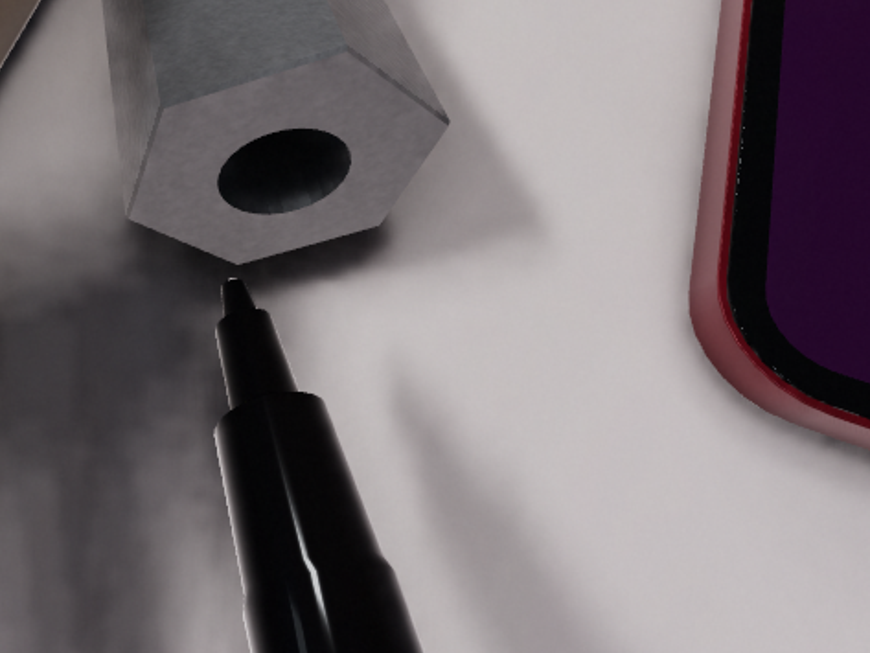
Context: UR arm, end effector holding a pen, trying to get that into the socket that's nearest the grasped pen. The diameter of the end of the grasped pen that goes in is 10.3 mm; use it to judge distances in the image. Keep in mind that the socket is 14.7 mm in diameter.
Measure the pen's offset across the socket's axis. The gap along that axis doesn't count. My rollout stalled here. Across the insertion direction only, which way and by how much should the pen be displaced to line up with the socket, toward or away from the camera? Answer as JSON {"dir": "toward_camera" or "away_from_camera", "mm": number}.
{"dir": "toward_camera", "mm": 1.2}

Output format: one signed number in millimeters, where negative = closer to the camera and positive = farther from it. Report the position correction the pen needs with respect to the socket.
-1.2

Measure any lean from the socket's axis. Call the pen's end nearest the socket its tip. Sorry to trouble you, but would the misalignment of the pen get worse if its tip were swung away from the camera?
Yes

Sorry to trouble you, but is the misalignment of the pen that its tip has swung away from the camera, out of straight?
Yes

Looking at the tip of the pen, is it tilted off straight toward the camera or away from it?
Away

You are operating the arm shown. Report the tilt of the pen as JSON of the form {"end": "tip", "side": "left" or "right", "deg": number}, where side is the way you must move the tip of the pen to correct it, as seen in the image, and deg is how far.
{"end": "tip", "side": "right", "deg": 3}

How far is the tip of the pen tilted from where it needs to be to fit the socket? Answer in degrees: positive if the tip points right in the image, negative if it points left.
-3°

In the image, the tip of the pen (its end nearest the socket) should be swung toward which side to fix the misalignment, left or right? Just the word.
right

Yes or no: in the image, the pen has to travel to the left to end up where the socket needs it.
No

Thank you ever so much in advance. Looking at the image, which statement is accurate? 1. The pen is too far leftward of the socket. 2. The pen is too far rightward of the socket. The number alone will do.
1
